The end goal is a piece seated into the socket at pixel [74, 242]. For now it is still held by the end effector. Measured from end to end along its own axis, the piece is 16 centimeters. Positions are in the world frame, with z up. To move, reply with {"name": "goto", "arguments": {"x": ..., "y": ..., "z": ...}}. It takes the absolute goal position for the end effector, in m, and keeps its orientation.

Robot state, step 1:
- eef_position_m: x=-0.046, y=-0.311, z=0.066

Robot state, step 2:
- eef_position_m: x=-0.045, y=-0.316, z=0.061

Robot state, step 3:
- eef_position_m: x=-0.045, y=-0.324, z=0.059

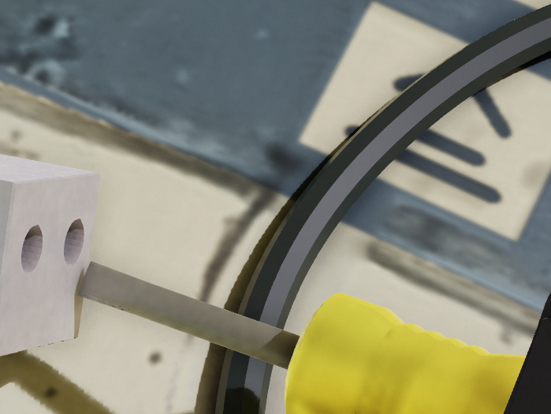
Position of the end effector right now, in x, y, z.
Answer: x=-0.045, y=-0.324, z=0.059

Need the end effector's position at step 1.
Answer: x=-0.046, y=-0.311, z=0.066
